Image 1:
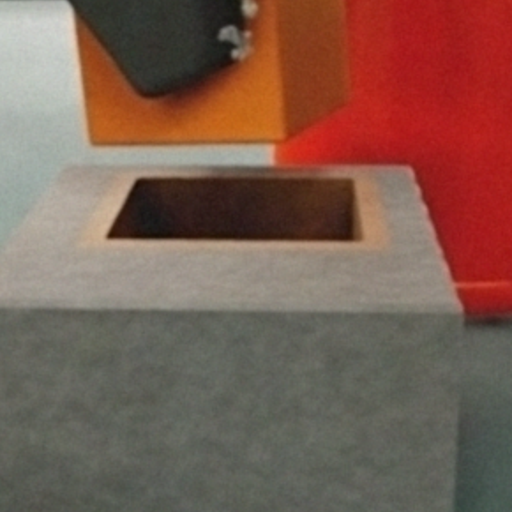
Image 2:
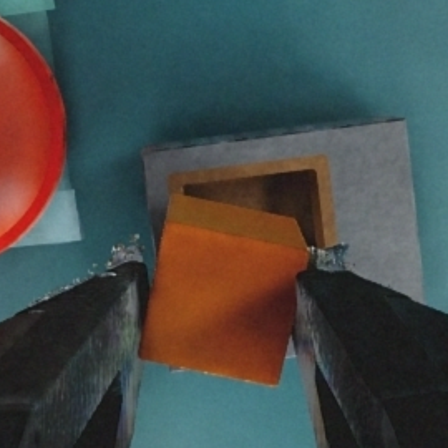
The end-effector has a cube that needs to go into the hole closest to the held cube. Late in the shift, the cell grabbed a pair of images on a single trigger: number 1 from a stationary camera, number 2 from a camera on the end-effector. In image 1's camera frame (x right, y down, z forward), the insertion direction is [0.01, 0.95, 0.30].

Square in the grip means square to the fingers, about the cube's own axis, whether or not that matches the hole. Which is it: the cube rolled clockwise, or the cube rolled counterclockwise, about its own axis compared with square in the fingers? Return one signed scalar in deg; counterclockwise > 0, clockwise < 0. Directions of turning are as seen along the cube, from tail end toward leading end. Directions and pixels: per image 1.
-15
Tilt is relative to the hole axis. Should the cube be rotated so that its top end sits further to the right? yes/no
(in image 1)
yes
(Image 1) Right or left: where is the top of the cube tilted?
left
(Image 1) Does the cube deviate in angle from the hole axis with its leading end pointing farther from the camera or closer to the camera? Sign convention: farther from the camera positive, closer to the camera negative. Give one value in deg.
-2
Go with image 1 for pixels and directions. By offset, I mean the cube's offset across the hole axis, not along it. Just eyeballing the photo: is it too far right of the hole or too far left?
It's too far left.
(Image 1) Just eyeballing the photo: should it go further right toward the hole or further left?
It should go further right.
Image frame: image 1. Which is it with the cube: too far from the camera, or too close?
Too far from the camera, 8.0 mm.
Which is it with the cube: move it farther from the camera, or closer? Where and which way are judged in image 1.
Move it closer to the camera, 8.0 mm.
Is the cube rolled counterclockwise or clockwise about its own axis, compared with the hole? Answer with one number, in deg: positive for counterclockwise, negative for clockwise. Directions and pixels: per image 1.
-19
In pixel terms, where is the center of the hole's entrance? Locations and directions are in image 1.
[239, 206]
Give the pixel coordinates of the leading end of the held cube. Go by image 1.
[225, 125]
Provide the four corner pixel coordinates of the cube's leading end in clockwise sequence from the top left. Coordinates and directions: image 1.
[86, 148], [176, 109], [354, 104], [287, 145]
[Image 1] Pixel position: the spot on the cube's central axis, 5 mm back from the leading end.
[221, 84]
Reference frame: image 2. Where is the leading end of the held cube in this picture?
[220, 265]
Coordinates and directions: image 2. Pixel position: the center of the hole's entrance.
[256, 243]
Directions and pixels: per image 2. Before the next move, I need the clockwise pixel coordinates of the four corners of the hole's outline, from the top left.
[180, 185], [316, 168], [331, 301], [197, 318]
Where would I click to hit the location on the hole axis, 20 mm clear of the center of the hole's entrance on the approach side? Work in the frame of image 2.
[264, 261]
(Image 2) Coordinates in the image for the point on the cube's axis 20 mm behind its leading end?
[222, 297]
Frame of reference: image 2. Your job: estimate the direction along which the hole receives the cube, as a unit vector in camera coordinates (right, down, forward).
[-0.01, -0.07, 1.00]
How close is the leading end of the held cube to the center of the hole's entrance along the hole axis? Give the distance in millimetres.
7.9 mm
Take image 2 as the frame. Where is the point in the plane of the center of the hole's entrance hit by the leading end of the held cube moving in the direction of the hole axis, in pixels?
[219, 258]
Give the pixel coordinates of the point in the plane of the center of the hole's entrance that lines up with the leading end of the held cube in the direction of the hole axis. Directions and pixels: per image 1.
[226, 189]
